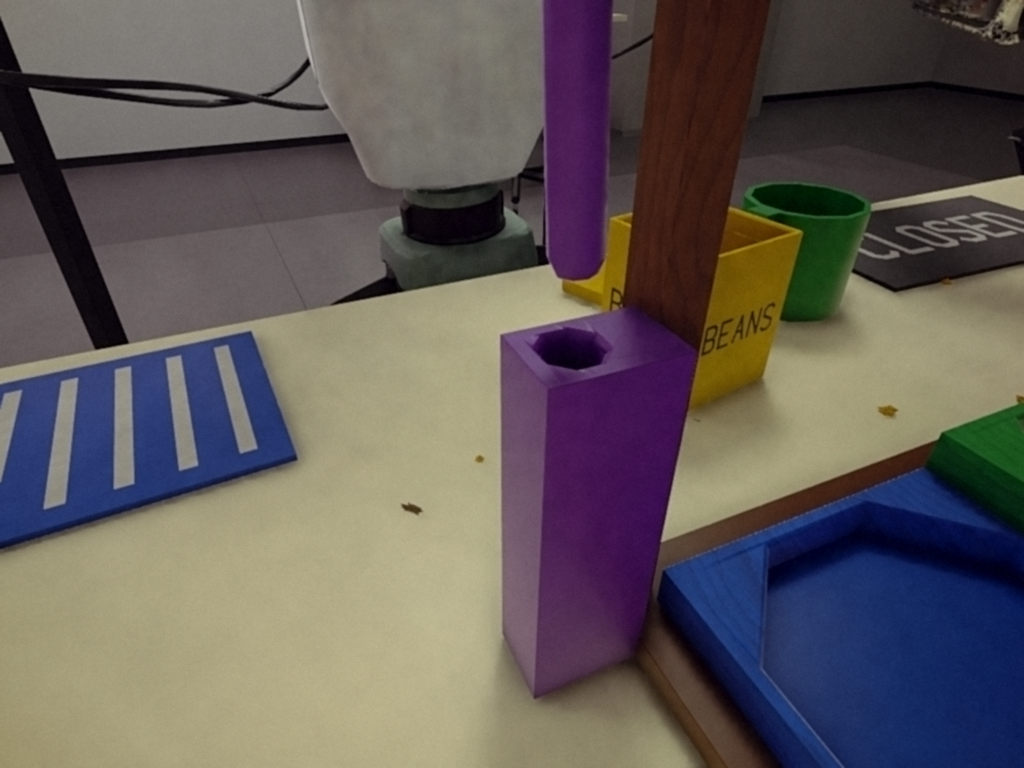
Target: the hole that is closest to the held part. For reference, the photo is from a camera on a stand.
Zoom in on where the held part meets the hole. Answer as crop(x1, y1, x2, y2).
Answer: crop(460, 100, 850, 490)
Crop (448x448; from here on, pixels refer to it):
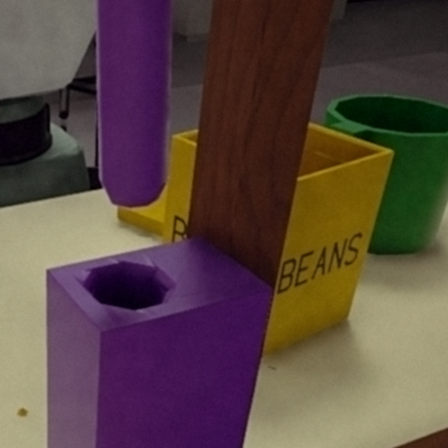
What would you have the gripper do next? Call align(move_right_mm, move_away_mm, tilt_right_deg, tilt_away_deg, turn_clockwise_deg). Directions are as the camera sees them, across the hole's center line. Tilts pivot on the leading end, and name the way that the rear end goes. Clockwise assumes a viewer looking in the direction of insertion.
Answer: align(0.3, 0.5, 4, -3, 0)
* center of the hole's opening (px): (129, 284)
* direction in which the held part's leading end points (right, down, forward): [0.05, 0.86, 0.51]
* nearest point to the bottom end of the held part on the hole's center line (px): (135, 199)
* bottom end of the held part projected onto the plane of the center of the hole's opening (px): (127, 286)
